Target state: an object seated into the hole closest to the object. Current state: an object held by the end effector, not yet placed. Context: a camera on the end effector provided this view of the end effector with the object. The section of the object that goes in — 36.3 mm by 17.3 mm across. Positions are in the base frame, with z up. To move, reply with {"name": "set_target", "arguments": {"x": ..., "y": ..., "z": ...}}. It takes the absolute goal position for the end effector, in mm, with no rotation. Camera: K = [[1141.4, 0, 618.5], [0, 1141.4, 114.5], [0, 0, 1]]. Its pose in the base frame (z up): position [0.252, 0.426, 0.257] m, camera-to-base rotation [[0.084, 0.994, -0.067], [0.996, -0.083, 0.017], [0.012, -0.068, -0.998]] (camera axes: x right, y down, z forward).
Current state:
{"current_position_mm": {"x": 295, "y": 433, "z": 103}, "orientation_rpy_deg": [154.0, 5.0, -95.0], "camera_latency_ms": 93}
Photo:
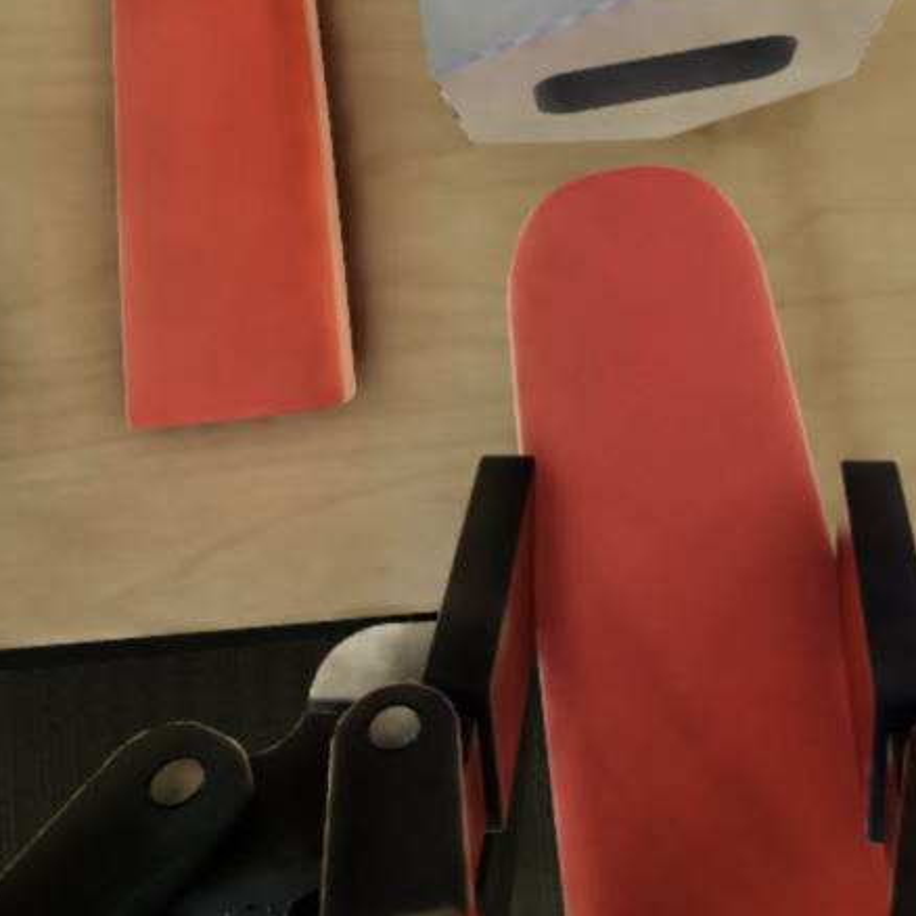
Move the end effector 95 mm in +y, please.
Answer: {"name": "set_target", "arguments": {"x": 295, "y": 528, "z": 103}}
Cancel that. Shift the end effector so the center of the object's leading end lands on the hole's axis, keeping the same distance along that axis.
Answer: {"name": "set_target", "arguments": {"x": 294, "y": 443, "z": 104}}
